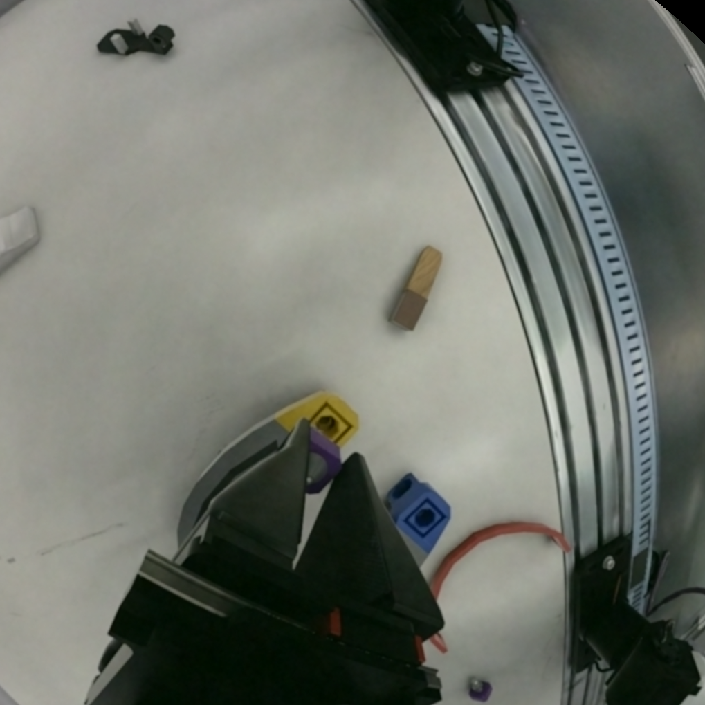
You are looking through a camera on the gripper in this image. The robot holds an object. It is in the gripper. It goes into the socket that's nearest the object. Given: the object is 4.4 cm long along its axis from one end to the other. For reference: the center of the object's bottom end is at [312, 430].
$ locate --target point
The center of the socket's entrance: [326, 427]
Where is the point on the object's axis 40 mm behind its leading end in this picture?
[308, 476]
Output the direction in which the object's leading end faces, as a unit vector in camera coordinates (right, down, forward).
[0.03, -0.44, 0.90]
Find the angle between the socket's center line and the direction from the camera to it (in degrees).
14.4°
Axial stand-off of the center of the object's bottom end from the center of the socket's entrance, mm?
Can't tell exactly from nearly end-on: probably 8 to 29 mm. A look from the side would help.
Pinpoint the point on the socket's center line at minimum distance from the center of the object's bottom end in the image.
[330, 437]
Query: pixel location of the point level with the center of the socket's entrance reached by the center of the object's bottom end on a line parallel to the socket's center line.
[310, 420]
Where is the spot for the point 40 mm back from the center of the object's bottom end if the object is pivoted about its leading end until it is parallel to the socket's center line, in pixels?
[316, 456]
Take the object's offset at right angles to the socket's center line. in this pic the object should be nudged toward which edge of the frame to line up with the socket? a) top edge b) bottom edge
b
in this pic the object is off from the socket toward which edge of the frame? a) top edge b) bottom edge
a
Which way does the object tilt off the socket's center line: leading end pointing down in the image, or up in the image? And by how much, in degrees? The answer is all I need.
up, 11.5°
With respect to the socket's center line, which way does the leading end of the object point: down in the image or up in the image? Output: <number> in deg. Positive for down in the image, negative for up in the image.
-11.5
